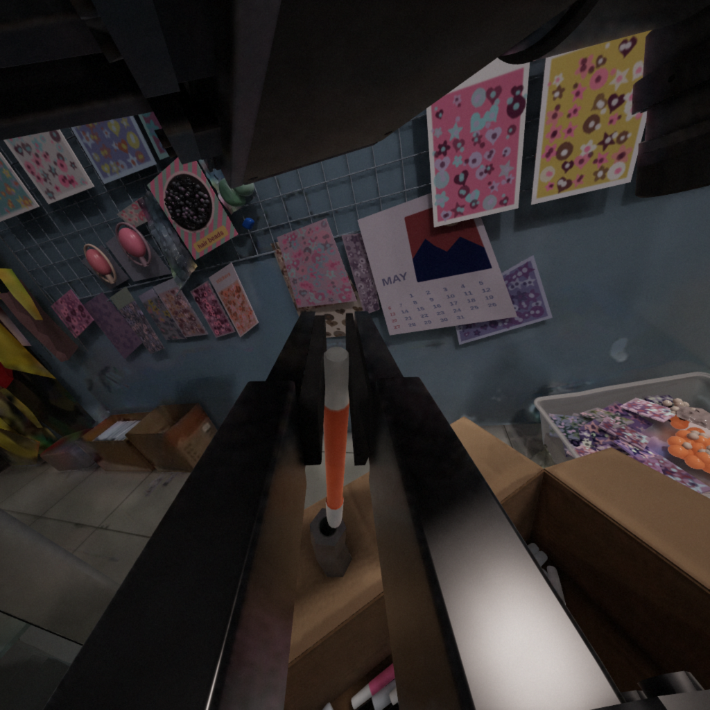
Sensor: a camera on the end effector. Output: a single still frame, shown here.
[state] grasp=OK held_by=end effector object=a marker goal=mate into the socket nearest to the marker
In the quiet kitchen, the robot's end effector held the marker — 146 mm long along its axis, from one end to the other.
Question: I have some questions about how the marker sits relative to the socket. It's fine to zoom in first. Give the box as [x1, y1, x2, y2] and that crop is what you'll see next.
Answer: [270, 460, 400, 590]
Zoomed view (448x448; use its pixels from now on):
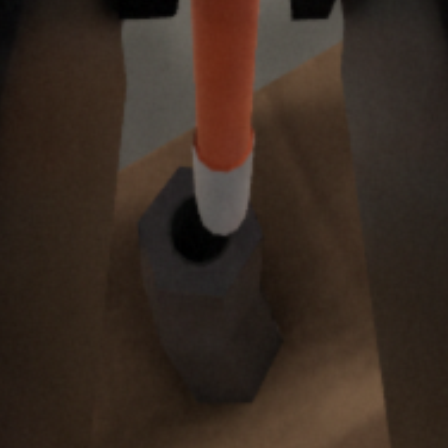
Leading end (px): (222, 210)
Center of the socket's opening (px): (200, 227)
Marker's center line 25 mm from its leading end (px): (223, 168)
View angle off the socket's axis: 22°
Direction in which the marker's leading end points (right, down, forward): [-0.06, 0.73, 0.68]
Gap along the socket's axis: 31.4 mm
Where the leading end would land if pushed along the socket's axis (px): (220, 279)
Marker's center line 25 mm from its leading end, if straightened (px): (225, 142)
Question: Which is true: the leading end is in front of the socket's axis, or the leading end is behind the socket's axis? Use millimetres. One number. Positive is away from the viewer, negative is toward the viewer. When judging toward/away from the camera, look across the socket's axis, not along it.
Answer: -9.7
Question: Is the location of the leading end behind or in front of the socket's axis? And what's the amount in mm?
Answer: 9.7 mm in front
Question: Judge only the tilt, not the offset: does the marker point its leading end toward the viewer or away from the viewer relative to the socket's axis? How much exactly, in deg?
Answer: 9° away
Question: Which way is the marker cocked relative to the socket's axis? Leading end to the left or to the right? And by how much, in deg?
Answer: 1° right
